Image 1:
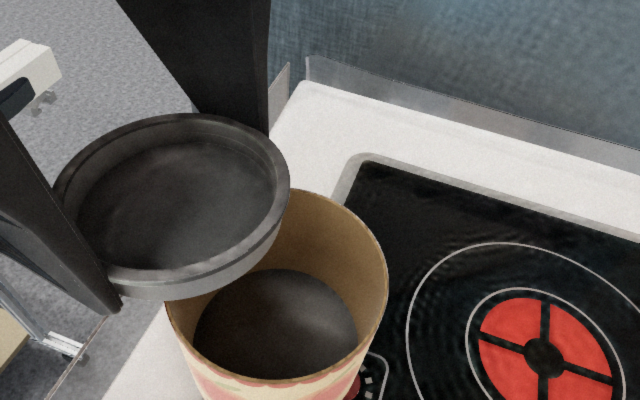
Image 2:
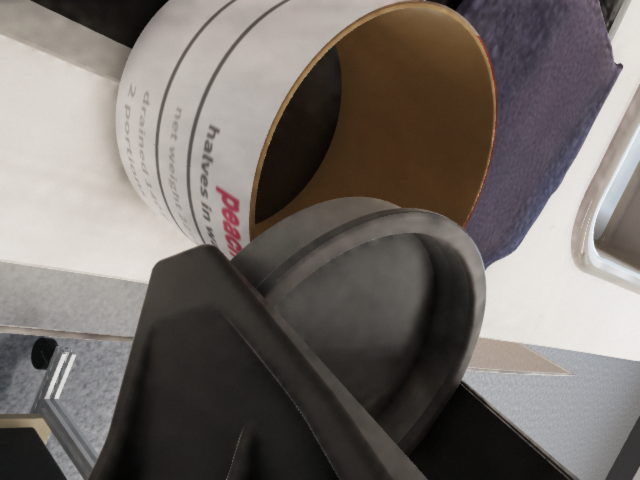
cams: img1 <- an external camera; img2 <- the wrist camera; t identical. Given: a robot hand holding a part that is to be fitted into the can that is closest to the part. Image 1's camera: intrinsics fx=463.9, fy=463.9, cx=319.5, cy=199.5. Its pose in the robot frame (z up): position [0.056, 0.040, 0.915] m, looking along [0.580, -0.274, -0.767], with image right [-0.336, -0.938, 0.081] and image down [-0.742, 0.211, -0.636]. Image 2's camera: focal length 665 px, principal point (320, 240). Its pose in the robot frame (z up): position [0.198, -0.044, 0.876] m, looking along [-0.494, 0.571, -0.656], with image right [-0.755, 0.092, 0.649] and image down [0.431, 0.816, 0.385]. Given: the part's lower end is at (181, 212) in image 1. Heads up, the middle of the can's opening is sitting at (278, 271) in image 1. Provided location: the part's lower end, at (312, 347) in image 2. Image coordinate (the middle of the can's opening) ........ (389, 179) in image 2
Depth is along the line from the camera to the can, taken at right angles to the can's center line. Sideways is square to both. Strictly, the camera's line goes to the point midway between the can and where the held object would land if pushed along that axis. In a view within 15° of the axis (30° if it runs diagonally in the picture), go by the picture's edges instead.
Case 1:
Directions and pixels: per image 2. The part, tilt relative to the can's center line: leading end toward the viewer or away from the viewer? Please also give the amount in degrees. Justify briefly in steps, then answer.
If it were straight, the part would be seen about 54° from end-on
It's seen about 53° from end-on
Its back end leans 54 - 53 = 1° toward the viewer, so its leading end points away from the viewer
Final answer: 1° away

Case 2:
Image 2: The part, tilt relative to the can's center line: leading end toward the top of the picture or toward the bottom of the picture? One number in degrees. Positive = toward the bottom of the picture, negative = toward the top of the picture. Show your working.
Leading end at (312, 347)
10 mm back along its center line: (346, 378)
If it were straight, that would be at (349, 375)
The difference has a component of 3.7 px toward the bottom of the picture
At about 5.73 px/mm, that's 3.7 / 5.73 = 0.6 mm
Its back end leans asin(0.6 / 10) = 3° that way, so its leading end points toward the top of the picture
Final answer: -3

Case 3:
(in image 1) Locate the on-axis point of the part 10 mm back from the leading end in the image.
(174, 189)

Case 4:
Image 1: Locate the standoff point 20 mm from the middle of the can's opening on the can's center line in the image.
(279, 230)

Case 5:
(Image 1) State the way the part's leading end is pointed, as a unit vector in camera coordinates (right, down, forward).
[-0.04, 0.68, 0.73]

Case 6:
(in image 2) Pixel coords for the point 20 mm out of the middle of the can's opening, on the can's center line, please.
(474, 218)

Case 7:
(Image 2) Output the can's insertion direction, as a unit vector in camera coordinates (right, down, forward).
[-0.65, -0.39, 0.66]

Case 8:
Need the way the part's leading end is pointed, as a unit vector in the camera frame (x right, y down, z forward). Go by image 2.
[-0.60, -0.43, 0.67]

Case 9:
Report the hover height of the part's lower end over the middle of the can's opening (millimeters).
4.3

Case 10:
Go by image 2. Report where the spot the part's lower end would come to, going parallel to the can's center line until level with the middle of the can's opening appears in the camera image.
(298, 336)

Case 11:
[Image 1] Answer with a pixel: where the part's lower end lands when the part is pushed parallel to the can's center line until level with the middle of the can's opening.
(183, 221)
